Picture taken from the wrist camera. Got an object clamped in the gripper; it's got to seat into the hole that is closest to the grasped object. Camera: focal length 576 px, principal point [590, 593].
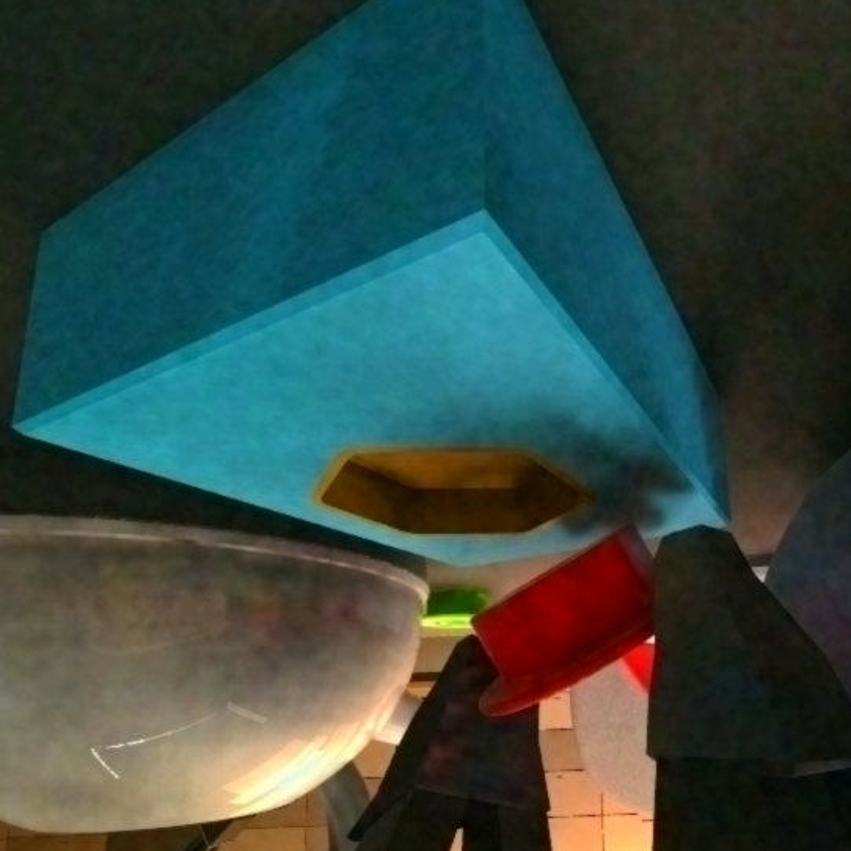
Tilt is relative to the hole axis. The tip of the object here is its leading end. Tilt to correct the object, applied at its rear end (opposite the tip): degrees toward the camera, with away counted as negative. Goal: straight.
11.9°
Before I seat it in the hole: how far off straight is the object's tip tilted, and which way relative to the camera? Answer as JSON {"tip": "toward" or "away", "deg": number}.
{"tip": "toward", "deg": 11.9}
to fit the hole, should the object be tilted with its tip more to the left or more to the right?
right
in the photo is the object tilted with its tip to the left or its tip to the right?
left
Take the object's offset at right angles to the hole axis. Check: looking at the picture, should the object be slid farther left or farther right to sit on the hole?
Farther left
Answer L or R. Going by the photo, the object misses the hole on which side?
R
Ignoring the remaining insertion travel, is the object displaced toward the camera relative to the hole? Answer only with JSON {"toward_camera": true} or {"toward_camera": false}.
{"toward_camera": false}
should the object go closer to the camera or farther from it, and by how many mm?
closer to the camera, 6 mm
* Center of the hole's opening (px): [456, 500]
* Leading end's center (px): [551, 569]
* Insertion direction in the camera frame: [-0.04, -0.98, 0.18]
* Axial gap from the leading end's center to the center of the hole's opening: 8 mm
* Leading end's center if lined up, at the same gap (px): [456, 558]
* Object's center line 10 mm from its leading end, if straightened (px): [553, 640]
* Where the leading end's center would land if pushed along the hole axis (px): [550, 517]
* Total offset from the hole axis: 14 mm
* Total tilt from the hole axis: 32.6°
